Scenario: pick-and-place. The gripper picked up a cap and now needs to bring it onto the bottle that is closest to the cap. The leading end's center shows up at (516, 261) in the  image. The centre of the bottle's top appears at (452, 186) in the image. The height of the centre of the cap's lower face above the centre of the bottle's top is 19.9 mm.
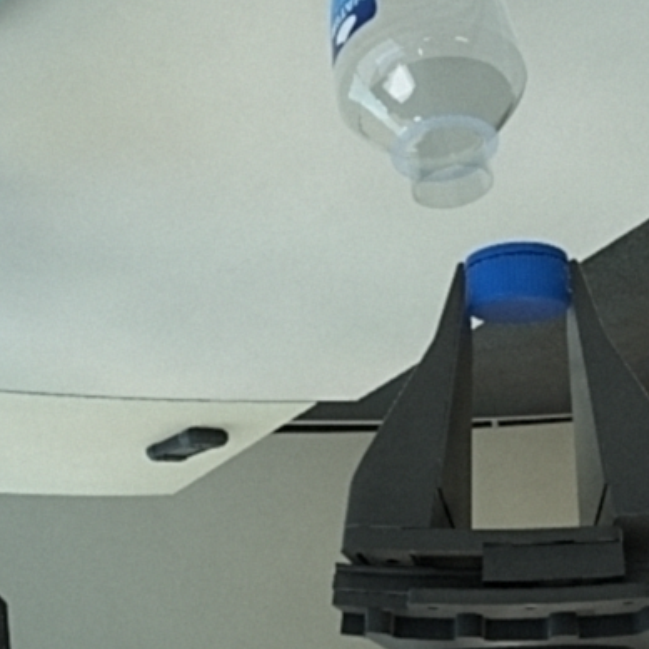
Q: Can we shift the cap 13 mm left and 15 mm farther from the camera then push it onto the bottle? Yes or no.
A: No. That move goes the wrong way. Swing the cap's tail end 10 deg right and 3 deg closer to the camera, pivoting on its leading end. Move the cap 13 mm left and 15 mm closer to the camera. Then slide it straight on.
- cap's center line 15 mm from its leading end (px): (519, 310)
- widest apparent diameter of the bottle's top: 85 px
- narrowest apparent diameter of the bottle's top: 44 px
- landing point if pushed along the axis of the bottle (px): (501, 203)
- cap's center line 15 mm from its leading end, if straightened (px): (528, 308)
